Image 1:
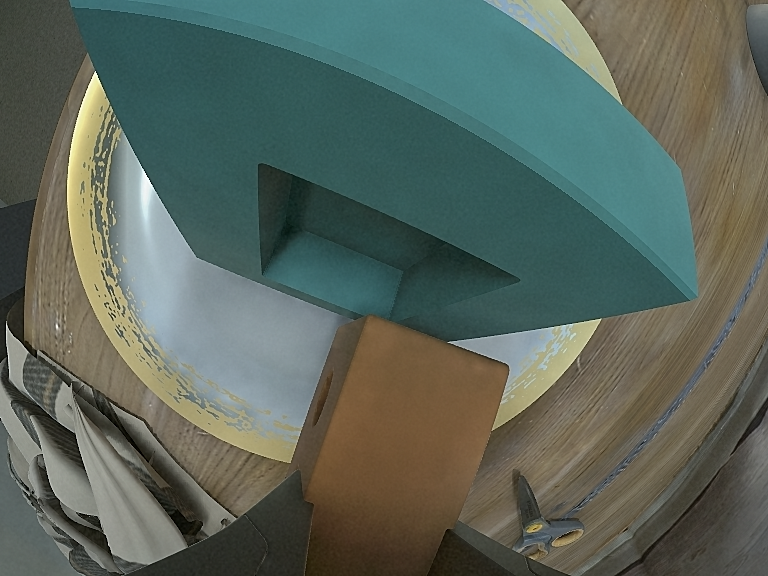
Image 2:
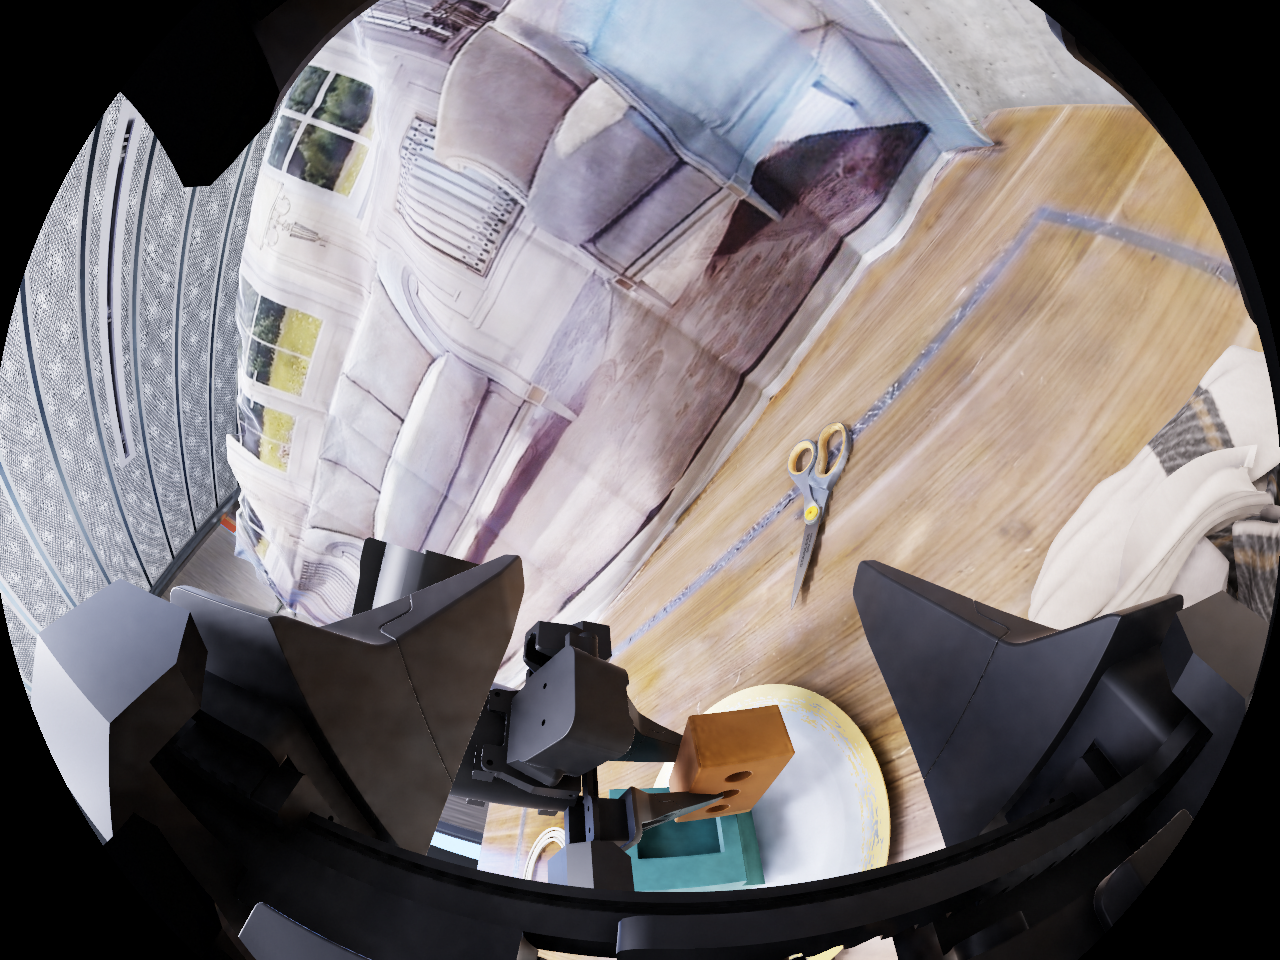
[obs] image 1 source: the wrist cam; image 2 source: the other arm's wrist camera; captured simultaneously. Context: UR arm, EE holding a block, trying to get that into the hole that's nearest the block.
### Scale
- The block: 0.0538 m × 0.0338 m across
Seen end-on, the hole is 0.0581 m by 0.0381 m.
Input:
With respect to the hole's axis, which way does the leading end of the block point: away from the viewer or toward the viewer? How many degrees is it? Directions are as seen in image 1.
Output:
toward, 4 deg

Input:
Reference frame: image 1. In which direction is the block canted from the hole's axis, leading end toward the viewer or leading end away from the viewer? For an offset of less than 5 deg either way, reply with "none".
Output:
none

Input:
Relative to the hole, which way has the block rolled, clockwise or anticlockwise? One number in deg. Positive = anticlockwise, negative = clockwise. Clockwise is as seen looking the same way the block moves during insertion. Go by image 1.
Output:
4

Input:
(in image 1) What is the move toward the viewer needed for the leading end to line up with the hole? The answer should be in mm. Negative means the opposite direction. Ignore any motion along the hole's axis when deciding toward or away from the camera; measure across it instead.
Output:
28

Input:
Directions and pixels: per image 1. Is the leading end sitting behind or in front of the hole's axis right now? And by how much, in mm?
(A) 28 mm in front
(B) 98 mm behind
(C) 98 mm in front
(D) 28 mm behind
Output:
D

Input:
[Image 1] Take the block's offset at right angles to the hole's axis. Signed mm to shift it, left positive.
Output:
17 mm

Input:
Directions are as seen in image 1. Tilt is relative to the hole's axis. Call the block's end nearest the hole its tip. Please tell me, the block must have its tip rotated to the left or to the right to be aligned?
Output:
To the left.

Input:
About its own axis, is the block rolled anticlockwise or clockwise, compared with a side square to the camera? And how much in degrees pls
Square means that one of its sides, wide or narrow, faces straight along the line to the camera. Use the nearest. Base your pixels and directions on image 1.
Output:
clockwise, 17 deg
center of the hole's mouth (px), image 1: (348, 276)
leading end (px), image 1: (407, 342)
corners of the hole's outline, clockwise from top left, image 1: (257, 160), (523, 280), (387, 324), (261, 275)
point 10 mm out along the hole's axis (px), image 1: (332, 324)
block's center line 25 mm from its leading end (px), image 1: (377, 428)
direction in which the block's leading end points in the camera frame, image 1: [0.32, -0.92, 0.23]
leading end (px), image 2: (708, 797)
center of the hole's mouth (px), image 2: (679, 831)
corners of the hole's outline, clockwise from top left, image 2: (635, 810), (717, 804), (725, 851), (637, 859)
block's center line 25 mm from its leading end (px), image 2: (715, 785)
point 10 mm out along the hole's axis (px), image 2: (680, 828)
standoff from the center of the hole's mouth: 4 mm
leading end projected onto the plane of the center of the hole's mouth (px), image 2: (708, 799)
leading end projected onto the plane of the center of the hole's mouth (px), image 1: (411, 328)

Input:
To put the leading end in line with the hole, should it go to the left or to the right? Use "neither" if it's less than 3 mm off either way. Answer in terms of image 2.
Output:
left

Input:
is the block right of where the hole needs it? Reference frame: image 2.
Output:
yes
